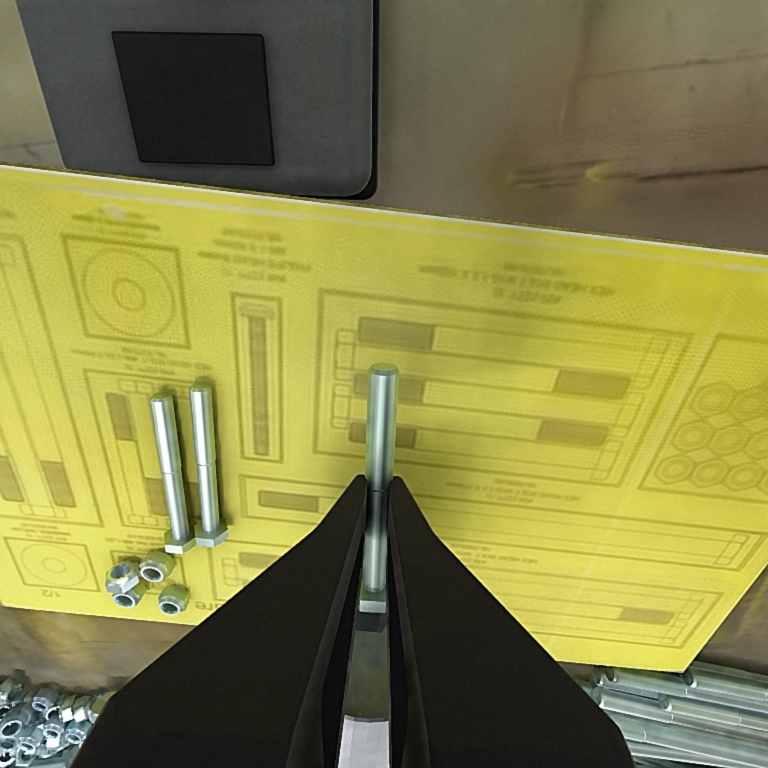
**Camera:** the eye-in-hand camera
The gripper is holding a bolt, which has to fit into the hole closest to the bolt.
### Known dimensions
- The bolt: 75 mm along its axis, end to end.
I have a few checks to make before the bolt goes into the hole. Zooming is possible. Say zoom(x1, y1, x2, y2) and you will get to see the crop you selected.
zoom(270, 420, 530, 680)
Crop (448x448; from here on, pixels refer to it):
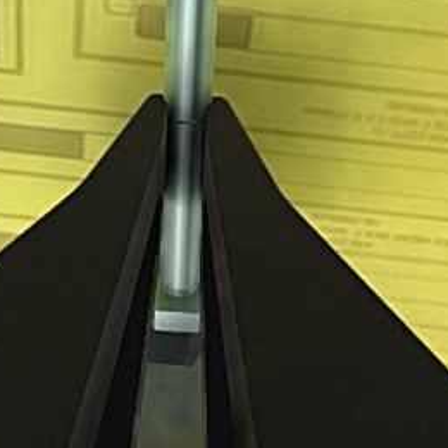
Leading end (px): (178, 302)
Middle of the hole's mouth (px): (172, 326)
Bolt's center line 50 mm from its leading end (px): (189, 63)
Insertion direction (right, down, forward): [-0.09, 0.89, 0.44]
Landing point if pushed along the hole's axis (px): (175, 325)
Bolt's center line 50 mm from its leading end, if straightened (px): (206, 81)

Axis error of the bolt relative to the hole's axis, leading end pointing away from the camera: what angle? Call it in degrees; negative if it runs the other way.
-5

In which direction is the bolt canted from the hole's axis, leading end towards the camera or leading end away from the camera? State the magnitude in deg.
Towards, 5 degrees

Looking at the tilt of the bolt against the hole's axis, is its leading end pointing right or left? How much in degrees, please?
Right, 3 degrees

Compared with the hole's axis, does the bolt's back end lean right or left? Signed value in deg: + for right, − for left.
-3

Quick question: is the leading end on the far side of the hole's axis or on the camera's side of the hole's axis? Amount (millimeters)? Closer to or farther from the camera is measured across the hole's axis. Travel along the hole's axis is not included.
0 mm

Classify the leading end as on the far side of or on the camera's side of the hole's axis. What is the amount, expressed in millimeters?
0 mm
